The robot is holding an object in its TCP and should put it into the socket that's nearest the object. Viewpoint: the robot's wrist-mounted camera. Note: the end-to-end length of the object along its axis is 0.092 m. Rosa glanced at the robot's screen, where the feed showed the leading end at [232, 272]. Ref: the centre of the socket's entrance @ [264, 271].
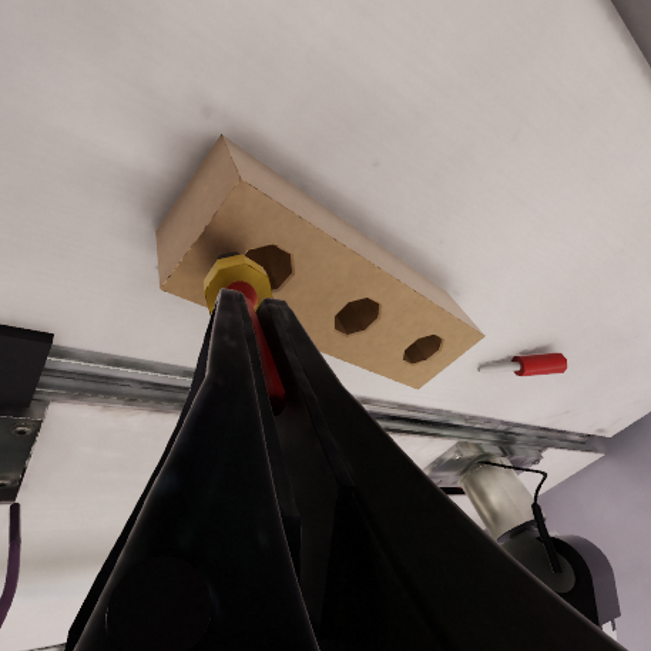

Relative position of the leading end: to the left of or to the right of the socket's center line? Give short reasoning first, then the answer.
Leading end at [232, 272], socket at [264, 271]
Gap along the axis ≈ 6.5 mm
Pushed straight in, it lands at [229, 262]
Its miss has a component of 30.4 px to the left
Scale that way ≈ 2.44 px/mm
Offset = 30.4 / 2.44 = 12.5 mm
Final answer: left
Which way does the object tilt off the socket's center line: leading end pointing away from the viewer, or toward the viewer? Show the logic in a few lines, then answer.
Leading end at [232, 272]
50 mm back along its center line: [246, 320]
If it were straight, that would be at [261, 372]
The difference has a component of 43.8 px toward the viewer
At about 2.27 px/mm, that's 43.8 / 2.27 = 19.3 mm
Its back end leans asin(19.3 / 50) = 23° that way, so its leading end points away from the viewer
Final answer: away
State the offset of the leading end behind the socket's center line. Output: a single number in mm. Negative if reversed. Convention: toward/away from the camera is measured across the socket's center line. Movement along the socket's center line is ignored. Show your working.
Leading end at [232, 272], socket at [264, 271]
Gap along the axis ≈ 6.5 mm
Pushed straight in, it lands at [229, 262]
Its miss has a component of 19.5 px toward the viewer
Scale that way ≈ 1.91 px/mm
Offset = 19.5 / 1.91 = 10.2 mm
Final answer: -10.2
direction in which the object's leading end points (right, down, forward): [-0.19, -0.32, 0.93]
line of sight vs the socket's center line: 40°
